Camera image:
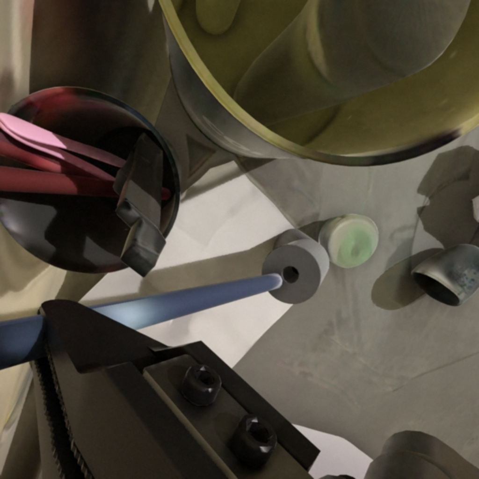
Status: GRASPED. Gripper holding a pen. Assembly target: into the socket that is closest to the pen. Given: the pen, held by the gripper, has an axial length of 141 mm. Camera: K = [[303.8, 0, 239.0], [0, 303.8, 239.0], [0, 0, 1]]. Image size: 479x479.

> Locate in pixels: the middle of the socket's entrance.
[290, 274]
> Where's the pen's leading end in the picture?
[275, 280]
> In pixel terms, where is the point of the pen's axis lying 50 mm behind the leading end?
[227, 292]
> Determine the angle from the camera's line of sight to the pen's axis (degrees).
23.8 degrees
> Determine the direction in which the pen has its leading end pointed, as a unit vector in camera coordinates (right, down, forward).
[0.50, 0.03, 0.87]
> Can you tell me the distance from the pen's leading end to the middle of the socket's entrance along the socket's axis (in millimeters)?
1.6 mm
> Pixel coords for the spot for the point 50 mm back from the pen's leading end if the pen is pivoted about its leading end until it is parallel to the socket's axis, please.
[244, 304]
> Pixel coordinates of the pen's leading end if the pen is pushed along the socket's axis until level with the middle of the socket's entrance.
[276, 280]
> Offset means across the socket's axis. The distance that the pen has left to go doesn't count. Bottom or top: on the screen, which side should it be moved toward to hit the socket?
top
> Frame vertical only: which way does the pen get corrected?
Toward the top
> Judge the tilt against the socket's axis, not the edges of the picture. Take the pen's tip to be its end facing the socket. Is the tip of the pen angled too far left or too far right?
Too far right
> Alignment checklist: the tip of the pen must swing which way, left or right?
left
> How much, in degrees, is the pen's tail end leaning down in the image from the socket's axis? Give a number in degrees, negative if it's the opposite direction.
-4.7
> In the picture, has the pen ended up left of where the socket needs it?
Yes
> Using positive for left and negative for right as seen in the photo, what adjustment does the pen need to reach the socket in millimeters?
-7.7 mm
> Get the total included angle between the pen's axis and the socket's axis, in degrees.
10.1 degrees
